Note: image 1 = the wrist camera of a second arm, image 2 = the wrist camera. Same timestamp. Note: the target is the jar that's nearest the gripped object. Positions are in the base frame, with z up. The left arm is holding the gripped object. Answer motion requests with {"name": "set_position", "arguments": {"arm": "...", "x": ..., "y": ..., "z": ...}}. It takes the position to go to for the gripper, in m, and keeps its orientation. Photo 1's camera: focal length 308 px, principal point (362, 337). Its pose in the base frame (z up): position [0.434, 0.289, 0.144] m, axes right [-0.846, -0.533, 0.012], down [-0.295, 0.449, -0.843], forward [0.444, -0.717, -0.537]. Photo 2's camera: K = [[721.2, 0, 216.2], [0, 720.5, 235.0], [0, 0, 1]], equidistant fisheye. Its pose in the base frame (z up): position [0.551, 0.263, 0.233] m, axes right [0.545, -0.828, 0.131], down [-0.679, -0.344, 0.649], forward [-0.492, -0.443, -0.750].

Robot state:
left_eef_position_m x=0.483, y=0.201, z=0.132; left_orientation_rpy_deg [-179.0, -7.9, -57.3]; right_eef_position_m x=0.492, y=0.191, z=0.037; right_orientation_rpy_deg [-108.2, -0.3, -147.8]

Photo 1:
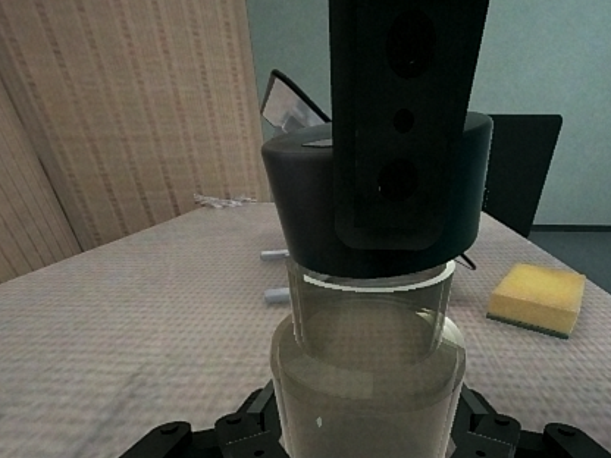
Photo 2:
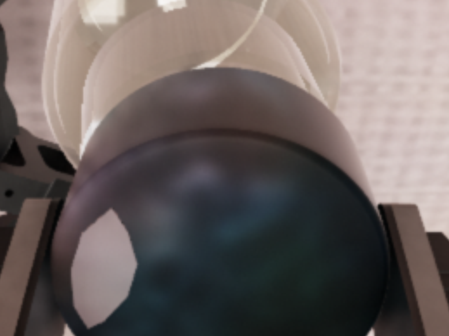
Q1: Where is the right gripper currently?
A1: x=0.492, y=0.191, z=0.037
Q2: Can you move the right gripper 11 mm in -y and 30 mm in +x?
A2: {"name": "set_position", "arguments": {"arm": "right", "x": 0.522, "y": 0.180, "z": 0.037}}
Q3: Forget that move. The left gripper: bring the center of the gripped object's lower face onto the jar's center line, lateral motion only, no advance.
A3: {"name": "set_position", "arguments": {"arm": "left", "x": 0.485, "y": 0.203, "z": 0.132}}
